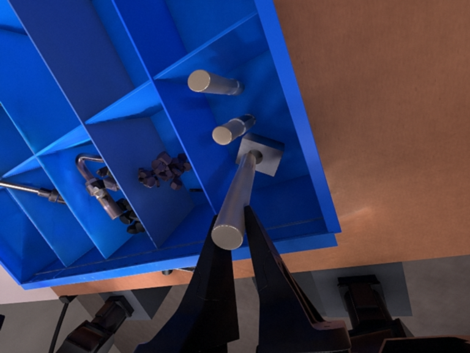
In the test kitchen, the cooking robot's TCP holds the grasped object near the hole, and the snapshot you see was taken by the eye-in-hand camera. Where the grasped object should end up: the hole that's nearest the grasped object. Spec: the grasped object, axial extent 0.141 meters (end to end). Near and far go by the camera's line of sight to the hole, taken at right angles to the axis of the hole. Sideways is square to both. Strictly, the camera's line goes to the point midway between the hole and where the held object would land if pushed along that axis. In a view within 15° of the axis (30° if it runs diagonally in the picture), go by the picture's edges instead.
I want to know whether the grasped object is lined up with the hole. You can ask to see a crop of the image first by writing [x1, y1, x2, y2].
[200, 120, 300, 220]
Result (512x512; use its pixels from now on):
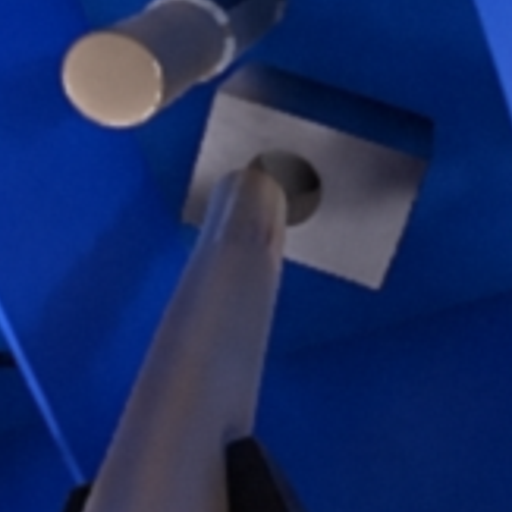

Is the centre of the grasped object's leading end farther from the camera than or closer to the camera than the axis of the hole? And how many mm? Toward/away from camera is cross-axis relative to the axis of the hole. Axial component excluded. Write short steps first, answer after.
Leading end at (249, 202), hole at (281, 188)
Gap along the axis ≈ 8.8 mm
Pushed straight in, it lands at (256, 192)
Its miss has a component of 15.7 px farther from the camera
Scale that way ≈ 3.85 px/mm
Offset = 15.7 / 3.85 = 4.1 mm
So: Farther, 4.1 mm

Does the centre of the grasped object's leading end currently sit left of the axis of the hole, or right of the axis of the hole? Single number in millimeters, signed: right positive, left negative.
-5.0
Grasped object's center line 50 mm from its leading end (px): (226, 283)
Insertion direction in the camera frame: [0.24, -0.36, 0.90]
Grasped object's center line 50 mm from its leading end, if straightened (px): (203, 275)
